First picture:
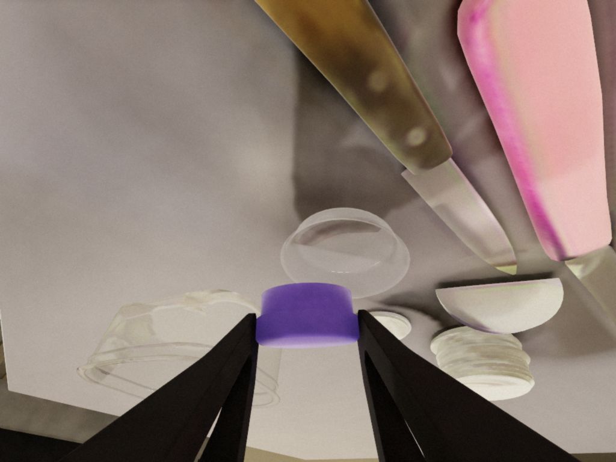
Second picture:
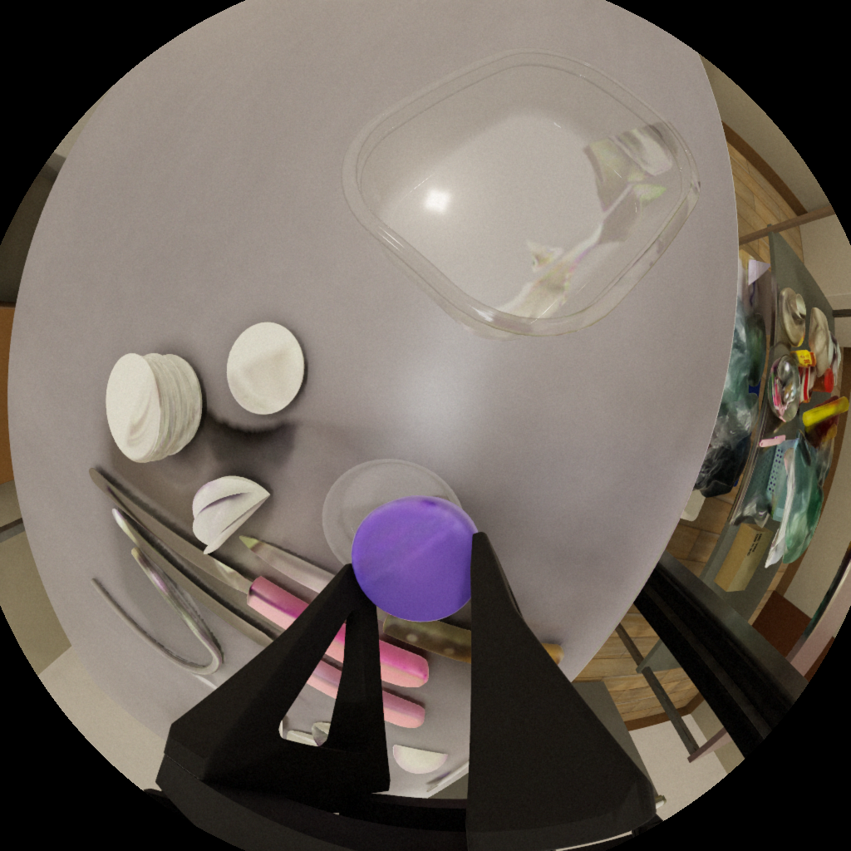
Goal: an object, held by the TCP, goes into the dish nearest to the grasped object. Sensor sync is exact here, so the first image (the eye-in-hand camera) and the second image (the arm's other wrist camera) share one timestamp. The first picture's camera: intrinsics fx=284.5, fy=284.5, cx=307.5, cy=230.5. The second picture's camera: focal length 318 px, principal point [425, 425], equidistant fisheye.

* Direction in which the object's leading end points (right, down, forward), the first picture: [-0.03, -0.89, 0.46]
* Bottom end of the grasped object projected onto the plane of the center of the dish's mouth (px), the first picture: [311, 258]
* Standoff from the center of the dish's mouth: 20 mm
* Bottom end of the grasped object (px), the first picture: [306, 295]

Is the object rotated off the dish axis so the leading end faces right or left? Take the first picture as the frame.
Left

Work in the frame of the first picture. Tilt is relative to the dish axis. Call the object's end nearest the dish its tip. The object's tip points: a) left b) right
a
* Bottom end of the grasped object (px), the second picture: [426, 548]
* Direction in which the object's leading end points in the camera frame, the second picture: [0.26, 0.08, 0.96]
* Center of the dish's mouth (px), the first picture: [343, 263]

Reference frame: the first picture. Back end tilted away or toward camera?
away
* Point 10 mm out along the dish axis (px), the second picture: [388, 540]
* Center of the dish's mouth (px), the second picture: [392, 528]
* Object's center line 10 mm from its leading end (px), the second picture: [418, 556]

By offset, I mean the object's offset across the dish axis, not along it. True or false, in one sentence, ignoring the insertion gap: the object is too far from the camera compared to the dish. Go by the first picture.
False, it is not too far from the camera.

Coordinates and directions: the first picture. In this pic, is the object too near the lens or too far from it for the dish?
Too near
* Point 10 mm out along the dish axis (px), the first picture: [342, 281]

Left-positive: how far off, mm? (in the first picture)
15 mm
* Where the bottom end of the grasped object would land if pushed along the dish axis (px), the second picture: [428, 522]
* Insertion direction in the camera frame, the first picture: [0.11, -0.71, 0.70]

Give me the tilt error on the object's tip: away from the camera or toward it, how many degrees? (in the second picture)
Away from the camera, 11.1°

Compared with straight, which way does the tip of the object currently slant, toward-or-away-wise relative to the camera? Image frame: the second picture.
Away from the camera

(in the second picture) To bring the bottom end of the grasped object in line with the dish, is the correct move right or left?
Left
